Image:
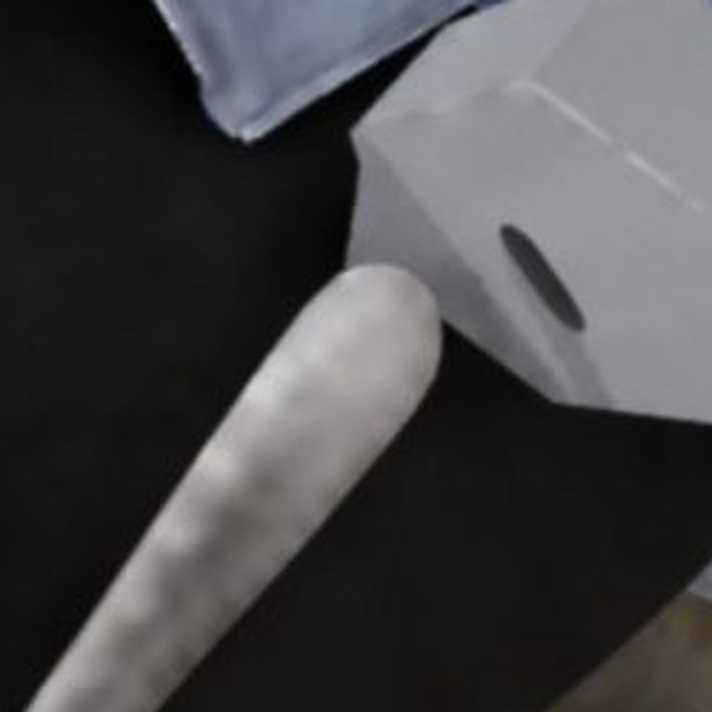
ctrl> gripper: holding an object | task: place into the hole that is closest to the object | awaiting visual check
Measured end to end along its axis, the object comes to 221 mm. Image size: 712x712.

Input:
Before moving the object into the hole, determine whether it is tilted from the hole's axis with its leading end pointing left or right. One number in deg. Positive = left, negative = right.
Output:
-1

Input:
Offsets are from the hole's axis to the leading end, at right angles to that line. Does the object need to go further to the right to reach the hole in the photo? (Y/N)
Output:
Y

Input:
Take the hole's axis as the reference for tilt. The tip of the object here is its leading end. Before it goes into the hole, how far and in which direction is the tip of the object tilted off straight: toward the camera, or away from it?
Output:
7° toward the camera

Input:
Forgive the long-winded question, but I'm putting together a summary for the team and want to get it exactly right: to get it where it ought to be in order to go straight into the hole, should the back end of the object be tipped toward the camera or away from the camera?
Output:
Toward

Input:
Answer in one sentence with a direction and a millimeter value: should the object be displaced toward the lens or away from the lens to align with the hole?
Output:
It should be displaced 7.1 mm away from the lens.

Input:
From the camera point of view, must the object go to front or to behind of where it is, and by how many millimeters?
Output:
To behind, 7.1 mm
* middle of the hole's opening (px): [543, 280]
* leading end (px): [420, 285]
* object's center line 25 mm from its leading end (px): [301, 439]
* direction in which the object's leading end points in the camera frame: [0.59, -0.75, 0.29]

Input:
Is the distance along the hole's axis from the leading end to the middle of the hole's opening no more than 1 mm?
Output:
no
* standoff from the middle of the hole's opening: 15.7 mm
